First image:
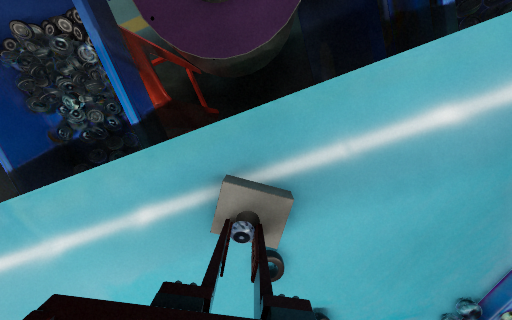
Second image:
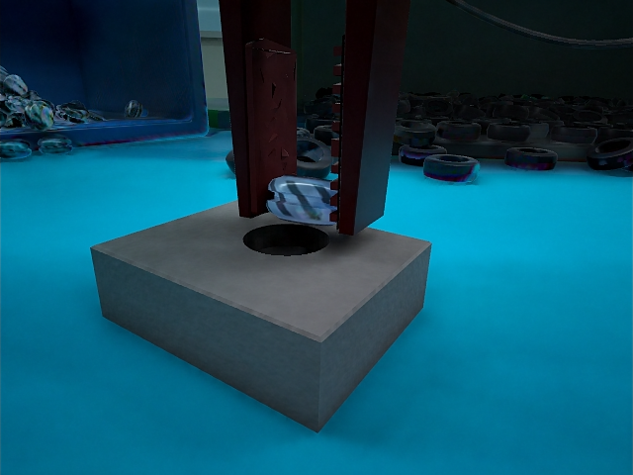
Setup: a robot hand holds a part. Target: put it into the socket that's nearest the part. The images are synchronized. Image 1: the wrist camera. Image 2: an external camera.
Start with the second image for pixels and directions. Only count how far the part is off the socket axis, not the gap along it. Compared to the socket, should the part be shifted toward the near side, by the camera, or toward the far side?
Toward the near side, 1.6 mm.
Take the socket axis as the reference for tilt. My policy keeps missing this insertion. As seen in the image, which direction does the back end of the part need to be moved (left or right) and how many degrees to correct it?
Left, 7 degrees
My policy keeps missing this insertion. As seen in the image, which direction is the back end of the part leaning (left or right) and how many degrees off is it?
Right, 7 degrees
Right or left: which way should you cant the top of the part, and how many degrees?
Left, 7 degrees
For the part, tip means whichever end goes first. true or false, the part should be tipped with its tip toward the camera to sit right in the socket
false
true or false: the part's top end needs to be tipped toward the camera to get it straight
true
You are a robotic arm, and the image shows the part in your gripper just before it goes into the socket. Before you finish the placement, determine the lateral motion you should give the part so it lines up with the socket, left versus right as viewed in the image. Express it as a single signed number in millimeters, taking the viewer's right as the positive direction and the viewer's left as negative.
-5.2 mm
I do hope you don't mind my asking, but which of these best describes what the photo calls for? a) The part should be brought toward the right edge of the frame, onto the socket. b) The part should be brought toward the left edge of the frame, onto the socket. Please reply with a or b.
b
